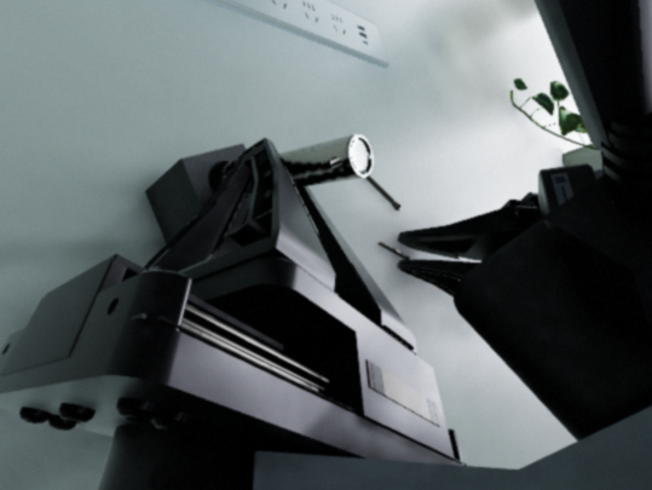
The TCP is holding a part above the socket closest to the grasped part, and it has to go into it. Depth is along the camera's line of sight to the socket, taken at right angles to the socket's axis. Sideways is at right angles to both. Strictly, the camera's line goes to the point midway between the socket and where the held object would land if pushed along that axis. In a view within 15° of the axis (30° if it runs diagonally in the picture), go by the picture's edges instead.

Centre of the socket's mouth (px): [228, 181]
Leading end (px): [235, 180]
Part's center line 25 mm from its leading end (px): [274, 172]
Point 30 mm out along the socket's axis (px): [268, 157]
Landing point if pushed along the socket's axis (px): [232, 182]
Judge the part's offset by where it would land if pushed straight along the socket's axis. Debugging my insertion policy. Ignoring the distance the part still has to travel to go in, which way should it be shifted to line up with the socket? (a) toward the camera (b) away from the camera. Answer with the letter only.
a
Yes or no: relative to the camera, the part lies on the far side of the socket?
Yes
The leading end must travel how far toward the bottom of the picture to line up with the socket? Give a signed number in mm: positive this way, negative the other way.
-1
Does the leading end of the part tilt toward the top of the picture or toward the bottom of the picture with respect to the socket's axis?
Up
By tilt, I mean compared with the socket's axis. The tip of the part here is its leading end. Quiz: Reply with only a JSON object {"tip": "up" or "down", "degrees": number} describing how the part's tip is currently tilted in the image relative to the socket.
{"tip": "up", "degrees": 12}
